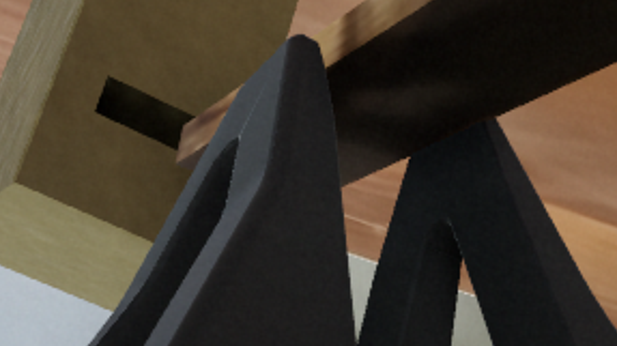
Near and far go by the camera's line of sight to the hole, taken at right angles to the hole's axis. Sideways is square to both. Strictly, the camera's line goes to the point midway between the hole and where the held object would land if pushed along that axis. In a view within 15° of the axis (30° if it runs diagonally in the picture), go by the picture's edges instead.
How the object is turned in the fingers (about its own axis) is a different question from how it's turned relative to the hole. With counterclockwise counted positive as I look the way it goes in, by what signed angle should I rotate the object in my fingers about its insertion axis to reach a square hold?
-6°

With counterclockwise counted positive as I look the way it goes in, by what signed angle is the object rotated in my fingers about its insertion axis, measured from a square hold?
6°

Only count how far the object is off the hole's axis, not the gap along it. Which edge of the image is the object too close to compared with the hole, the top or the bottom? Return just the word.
bottom

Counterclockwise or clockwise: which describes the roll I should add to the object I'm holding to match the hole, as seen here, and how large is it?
Clockwise, 6°.
